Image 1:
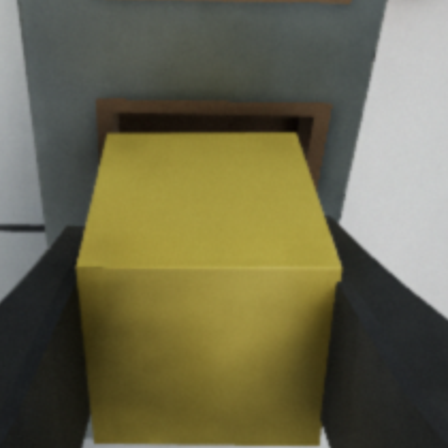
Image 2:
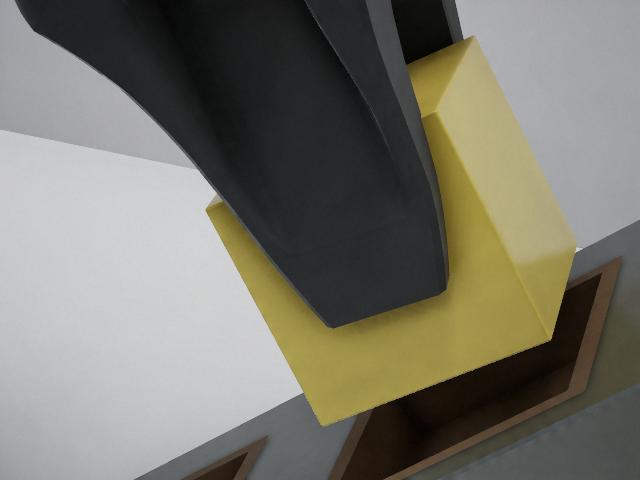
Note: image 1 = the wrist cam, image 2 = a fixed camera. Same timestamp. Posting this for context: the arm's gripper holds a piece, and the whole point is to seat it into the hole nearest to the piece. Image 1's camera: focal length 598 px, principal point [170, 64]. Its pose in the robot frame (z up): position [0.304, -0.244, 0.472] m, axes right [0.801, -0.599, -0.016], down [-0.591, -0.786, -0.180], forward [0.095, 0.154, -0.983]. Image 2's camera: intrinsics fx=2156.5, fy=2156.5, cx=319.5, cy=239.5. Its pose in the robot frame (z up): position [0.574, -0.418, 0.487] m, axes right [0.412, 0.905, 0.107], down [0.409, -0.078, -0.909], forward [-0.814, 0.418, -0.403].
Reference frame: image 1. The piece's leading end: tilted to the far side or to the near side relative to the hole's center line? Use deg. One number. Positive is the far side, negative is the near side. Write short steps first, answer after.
If it were straight, the piece would be seen about 44° from end-on
It's seen about 37° from end-on
Its tail end leans 44 - 37 = 7° to the near side, so its leading end points to the far side
Final answer: 7
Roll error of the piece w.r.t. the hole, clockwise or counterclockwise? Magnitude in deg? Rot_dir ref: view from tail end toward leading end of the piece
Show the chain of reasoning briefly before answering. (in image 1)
Across its leading end, its midline runs from [112, 210] to [290, 210]
Matched to the hole, that would run from [111, 208] to [290, 213]
So it's rolled about 2° counterclockwise
Final answer: Counterclockwise, 2 degrees
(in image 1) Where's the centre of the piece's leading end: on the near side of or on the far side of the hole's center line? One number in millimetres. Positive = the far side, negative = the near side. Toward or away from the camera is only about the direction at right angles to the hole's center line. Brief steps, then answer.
Image 1: leading end at [200, 210], hole at [208, 191]
Image 2: leading end at [454, 333], hole at [469, 385]
Let g be the gap along the axis, d the offset away from image 1's camera, and s the offset to the right in image 1
s ≈ -1.9 mm
In image 1 it looks 4.1 mm out along the axis: 0.67 g + 0.74 d + 0.01 s = 4.1
In image 2 it looks 8.5 mm out along the axis: 0.95 g + 0.09 d - 0.28 s = 8.5
Solving: g = 8.6 mm, d = -2.2 mm
Final answer: -2.2
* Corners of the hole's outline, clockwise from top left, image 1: [112, 112], [314, 116], [290, 259], [117, 255]
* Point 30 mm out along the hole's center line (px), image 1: [214, 297]
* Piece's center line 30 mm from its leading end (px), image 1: [205, 316]
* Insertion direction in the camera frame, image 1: [0.01, -0.50, 0.87]
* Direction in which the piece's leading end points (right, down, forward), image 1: [0.02, -0.40, 0.92]
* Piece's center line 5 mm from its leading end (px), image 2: [440, 307]
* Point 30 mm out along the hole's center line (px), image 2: [369, 236]
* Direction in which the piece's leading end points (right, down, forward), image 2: [0.45, 0.86, 0.24]
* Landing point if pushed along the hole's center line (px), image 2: [482, 374]
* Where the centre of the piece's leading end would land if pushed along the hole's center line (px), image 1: [199, 185]
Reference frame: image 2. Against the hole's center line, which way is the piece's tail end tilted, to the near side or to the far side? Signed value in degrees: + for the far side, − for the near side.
-2
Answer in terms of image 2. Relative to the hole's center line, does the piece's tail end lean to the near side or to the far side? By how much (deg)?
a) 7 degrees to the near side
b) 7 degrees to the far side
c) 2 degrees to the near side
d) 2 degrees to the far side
c
